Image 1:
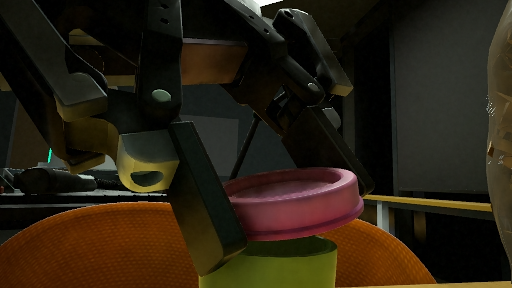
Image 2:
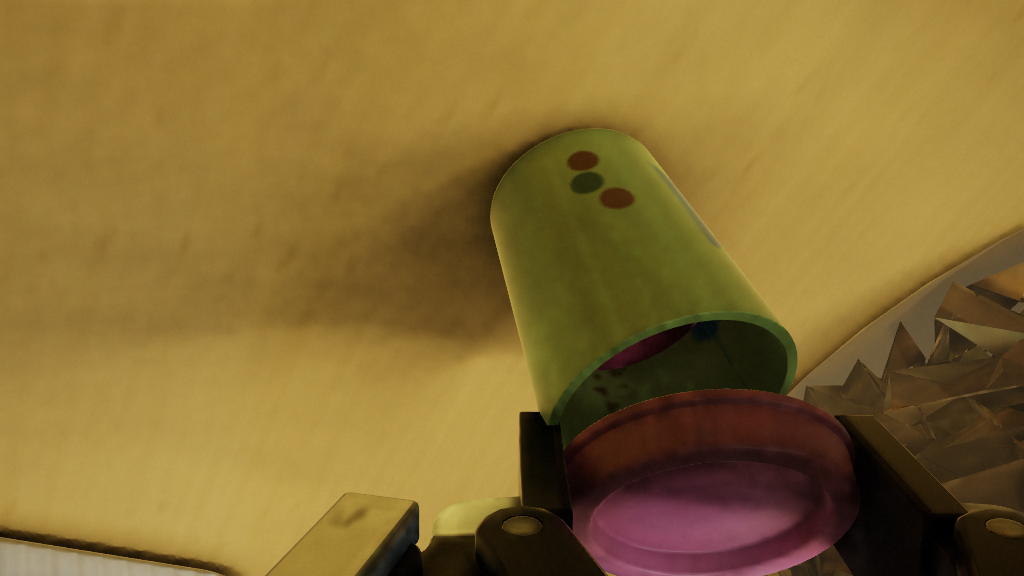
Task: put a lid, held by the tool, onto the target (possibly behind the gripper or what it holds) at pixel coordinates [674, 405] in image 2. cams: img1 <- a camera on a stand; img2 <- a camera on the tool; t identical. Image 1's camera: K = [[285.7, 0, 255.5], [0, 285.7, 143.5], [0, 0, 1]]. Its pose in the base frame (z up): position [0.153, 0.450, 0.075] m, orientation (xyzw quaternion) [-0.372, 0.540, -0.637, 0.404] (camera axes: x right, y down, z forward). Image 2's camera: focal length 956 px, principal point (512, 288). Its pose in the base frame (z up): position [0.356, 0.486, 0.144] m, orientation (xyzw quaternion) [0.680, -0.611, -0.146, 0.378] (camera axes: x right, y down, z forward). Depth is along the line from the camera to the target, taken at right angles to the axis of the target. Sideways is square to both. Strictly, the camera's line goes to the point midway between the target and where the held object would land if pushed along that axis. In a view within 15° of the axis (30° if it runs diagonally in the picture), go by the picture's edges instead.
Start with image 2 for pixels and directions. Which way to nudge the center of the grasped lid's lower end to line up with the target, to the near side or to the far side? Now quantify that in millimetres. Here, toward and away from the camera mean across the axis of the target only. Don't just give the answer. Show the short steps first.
Image 2: leading end at (701, 473), target at (674, 405)
Image 1: leading end at (283, 209), target at (267, 239)
Let g be the gap along the axis, d the offset away from image 2's camera, and s the offset to the right in image 2
s ≈ -0.9 mm
In image 2 it looks 11.9 mm out along the axis: 0.85 g + 0.53 d = 11.9
In image 1 it looks 4.9 mm across the axis (right is positive): 0.87 d + 0.49 s = 4.9
Solving: g = 10.2 mm, d = 6.1 mm
Answer: near side, 6.1 mm
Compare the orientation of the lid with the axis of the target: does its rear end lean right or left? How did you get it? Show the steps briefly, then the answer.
Leading end at (701, 473)
10 mm back along its center line: (710, 528)
If it were straight, that would be at (726, 524)
The difference has a component of 16.1 px left
At about 6.31 px/mm, that's 16.1 / 6.31 = 2.6 mm
Its rear end leans asin(2.6 / 10) = 15° that way, so its leading end points right
Answer: left
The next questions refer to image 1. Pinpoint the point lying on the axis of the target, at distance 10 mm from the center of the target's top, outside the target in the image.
(268, 208)
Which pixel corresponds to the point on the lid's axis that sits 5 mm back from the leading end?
(281, 194)
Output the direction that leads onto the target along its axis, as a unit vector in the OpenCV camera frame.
[-0.04, 0.99, -0.14]
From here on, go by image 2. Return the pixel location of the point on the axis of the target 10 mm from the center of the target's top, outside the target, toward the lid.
(697, 453)
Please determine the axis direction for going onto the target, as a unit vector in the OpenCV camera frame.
[-0.26, -0.69, 0.67]
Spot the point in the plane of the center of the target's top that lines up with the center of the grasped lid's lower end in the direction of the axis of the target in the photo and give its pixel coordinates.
(677, 424)
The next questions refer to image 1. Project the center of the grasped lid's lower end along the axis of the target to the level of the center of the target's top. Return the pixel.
(282, 242)
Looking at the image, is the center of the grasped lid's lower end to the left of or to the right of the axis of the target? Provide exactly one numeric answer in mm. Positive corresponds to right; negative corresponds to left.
5.0
